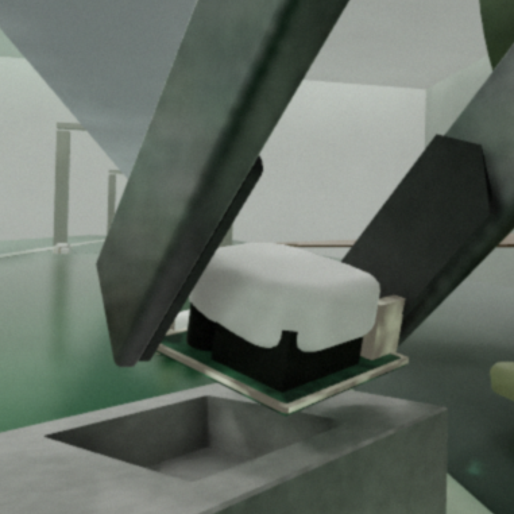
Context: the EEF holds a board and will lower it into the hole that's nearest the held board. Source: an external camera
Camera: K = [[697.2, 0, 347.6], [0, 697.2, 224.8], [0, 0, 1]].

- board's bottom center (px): (283, 355)
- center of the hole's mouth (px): (204, 428)
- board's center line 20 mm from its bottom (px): (296, 262)
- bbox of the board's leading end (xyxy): [140, 312, 412, 418]
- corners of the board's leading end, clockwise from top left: (140, 345), (281, 312), (412, 364), (285, 418)
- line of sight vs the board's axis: 69 degrees
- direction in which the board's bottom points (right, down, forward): [-0.15, 0.97, 0.17]
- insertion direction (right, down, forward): [-0.02, 1.00, -0.01]
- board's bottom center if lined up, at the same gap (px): (206, 360)
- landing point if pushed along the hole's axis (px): (281, 420)
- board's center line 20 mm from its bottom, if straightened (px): (285, 258)
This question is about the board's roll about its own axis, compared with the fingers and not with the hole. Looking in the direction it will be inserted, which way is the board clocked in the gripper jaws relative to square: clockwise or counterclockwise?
Counterclockwise
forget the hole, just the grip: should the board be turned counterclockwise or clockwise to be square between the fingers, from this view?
clockwise
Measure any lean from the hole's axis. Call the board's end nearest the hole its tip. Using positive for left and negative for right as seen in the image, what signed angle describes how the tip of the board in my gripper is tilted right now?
6°
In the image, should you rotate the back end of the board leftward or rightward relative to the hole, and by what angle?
Leftward, 6°
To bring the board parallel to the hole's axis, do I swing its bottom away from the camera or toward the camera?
toward
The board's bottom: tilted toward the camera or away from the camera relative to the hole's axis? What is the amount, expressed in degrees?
away, 12 degrees
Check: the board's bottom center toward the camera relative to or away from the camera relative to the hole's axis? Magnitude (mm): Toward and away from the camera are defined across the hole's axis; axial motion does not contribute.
away, 5.3 mm
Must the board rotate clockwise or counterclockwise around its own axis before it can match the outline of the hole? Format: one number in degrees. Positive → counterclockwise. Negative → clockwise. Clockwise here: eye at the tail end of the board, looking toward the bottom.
1
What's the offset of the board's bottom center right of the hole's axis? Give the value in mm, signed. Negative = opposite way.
15.3
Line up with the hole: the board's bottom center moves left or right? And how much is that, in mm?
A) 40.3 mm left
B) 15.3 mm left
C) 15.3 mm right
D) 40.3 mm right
B
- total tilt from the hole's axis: 13 degrees
